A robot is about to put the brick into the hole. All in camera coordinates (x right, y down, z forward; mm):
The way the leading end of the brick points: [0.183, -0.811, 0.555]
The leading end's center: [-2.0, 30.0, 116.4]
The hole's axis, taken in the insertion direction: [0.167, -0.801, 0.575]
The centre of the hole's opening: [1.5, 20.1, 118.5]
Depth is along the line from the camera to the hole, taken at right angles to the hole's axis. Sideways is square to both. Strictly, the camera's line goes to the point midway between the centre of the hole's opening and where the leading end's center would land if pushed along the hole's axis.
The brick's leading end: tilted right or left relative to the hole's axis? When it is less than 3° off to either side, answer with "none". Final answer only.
none
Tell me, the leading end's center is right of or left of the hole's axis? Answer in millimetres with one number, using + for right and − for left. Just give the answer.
-1.6
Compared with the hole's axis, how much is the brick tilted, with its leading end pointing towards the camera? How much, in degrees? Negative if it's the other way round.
1
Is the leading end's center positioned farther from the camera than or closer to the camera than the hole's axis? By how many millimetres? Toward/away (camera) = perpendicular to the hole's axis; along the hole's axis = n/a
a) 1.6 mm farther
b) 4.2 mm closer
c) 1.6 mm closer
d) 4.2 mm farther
d
